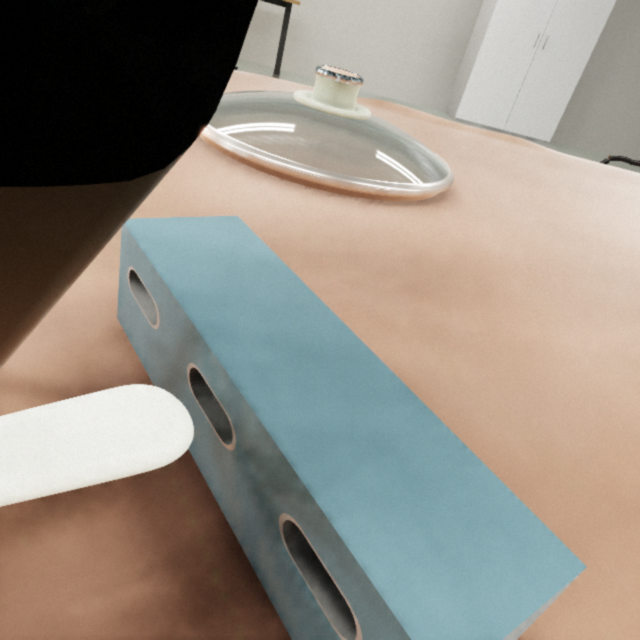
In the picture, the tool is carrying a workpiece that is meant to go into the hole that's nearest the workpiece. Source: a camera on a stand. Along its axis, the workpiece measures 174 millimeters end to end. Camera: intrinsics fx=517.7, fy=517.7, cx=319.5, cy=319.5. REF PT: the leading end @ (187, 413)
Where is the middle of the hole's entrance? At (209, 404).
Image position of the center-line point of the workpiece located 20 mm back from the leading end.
(101, 434)

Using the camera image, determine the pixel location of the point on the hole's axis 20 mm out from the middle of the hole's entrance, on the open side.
(130, 425)

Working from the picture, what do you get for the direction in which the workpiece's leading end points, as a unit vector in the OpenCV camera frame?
[0.74, -0.10, 0.66]

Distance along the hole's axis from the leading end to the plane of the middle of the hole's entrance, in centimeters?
0.80 cm

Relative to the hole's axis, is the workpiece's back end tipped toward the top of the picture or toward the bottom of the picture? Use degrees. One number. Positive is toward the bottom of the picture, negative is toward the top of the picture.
-0.9

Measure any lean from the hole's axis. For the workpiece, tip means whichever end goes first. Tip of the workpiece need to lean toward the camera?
Yes

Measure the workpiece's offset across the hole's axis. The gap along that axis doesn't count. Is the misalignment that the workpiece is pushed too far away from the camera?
No

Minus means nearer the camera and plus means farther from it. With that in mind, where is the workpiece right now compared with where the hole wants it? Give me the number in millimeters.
-4.8 mm
